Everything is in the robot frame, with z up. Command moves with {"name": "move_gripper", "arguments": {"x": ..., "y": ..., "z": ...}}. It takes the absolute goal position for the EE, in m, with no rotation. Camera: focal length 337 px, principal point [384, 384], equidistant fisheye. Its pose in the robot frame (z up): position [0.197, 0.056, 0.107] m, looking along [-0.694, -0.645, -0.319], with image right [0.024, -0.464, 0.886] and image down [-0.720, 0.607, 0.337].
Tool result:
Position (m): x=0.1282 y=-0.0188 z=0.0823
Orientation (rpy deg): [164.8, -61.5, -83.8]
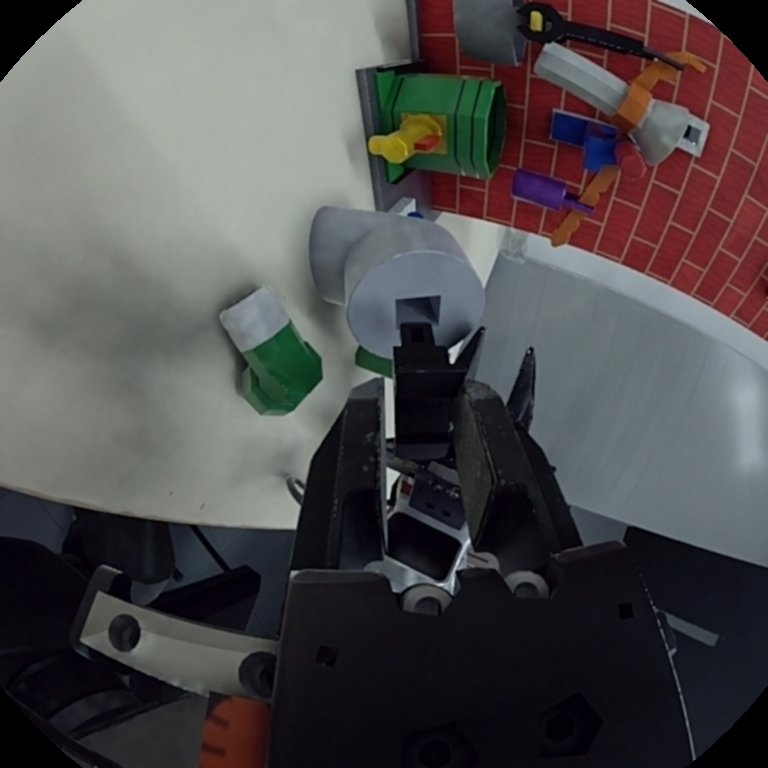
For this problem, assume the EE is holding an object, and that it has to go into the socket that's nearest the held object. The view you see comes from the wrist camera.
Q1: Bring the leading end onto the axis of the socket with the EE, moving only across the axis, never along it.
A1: {"name": "move_gripper", "arguments": {"x": 0.1242, "y": -0.0219, "z": 0.0859}}
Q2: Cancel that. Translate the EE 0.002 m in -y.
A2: {"name": "move_gripper", "arguments": {"x": 0.1282, "y": -0.0208, "z": 0.0823}}
